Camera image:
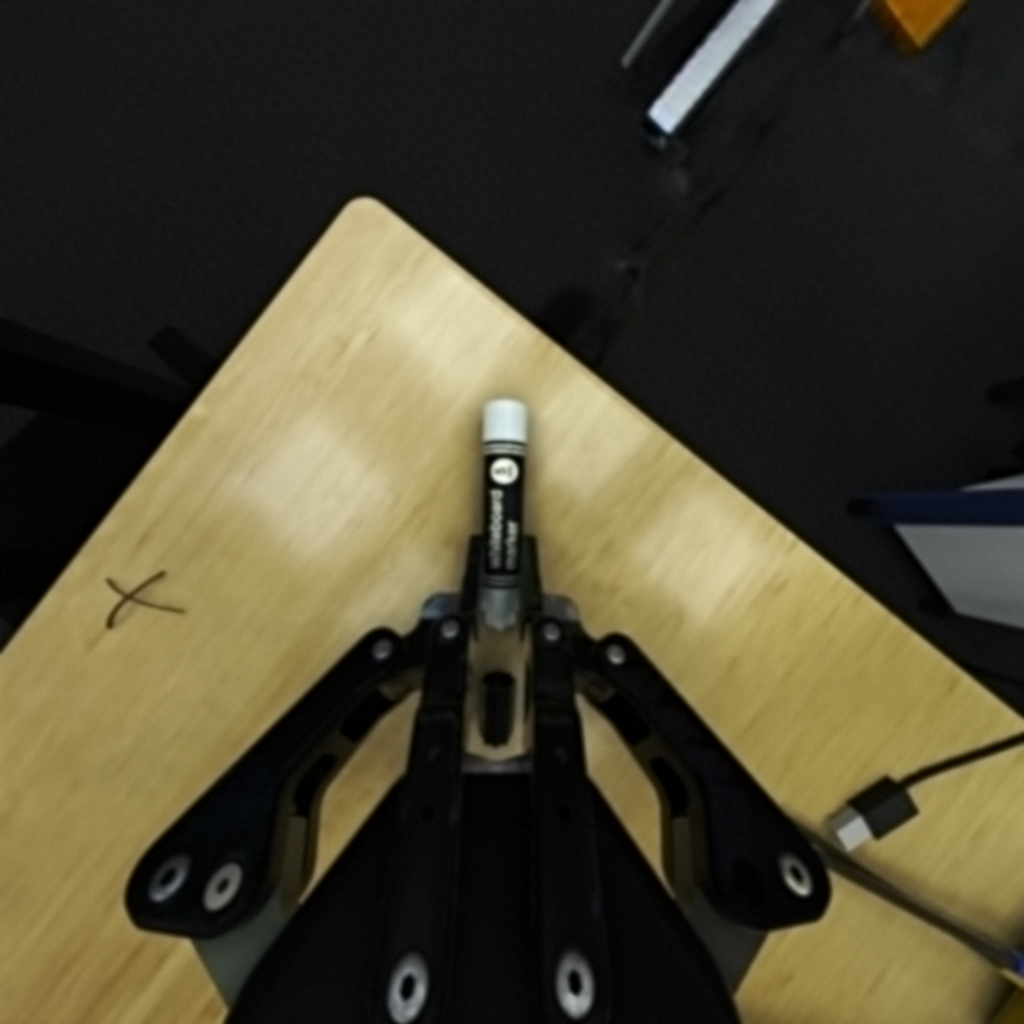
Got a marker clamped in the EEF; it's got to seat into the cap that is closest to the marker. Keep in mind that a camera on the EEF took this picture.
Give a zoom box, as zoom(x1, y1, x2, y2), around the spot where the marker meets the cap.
zoom(390, 510, 630, 750)
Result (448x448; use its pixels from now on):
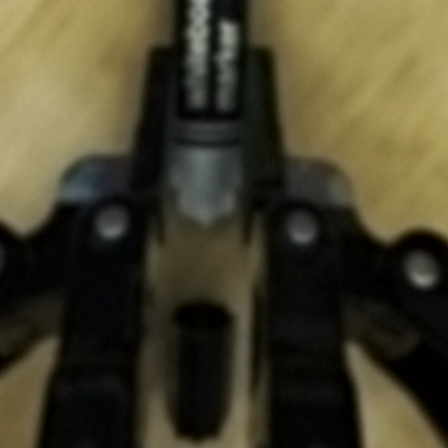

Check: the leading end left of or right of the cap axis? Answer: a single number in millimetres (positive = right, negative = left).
0

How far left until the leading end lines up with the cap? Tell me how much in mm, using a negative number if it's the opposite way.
0

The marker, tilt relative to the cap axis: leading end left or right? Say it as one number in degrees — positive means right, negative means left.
1

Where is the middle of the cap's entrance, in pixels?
[201, 316]

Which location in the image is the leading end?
[205, 224]

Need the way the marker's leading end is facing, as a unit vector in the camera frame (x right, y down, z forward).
[-0.03, 1.00, 0.03]

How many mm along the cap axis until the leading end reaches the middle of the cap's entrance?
23 mm

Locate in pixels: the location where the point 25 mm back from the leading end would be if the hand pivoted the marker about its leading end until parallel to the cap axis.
[209, 121]

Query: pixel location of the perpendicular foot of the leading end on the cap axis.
[205, 222]

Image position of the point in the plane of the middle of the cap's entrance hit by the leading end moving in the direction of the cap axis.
[201, 320]
